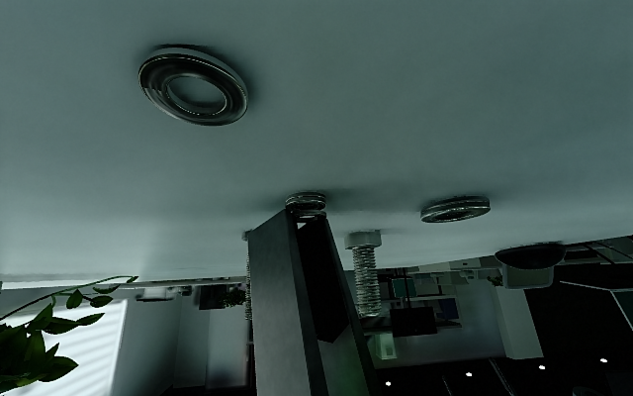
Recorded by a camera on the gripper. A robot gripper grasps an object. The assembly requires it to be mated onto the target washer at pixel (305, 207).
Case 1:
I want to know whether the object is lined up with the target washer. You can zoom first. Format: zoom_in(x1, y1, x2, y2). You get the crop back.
zoom_in(250, 160, 350, 260)
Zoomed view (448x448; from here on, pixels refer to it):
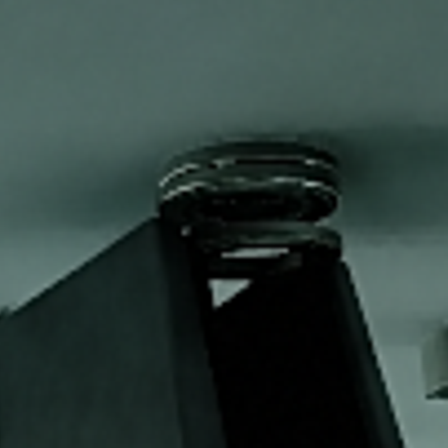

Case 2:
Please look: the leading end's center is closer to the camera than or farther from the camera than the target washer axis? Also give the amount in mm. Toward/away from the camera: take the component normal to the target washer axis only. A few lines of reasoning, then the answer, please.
Leading end at (254, 244), target washer at (248, 210)
Gap along the axis ≈ 2.1 mm
Pushed straight on, it lands at (254, 226)
Its miss has a component of 16.0 px farther from the camera
Scale that way ≈ 2.53 px/mm
Offset = 16.0 / 2.53 = 6.3 mm
Answer: farther, 6.3 mm

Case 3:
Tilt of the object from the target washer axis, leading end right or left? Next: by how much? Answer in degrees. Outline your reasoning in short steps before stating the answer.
Leading end at (254, 244)
10 mm back along its center line: (259, 333)
If it were straight, that would be at (258, 333)
The difference has a component of 0.4 px right
At about 9.21 px/mm, that's 0.4 / 9.21 = 0.0 mm
Its back end leans asin(0.0 / 10) = 0° that way
Answer: 0 degrees
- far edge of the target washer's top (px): (249, 235)
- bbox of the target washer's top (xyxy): [158, 182, 341, 235]
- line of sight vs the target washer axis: 74 degrees
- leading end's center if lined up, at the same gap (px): (249, 229)
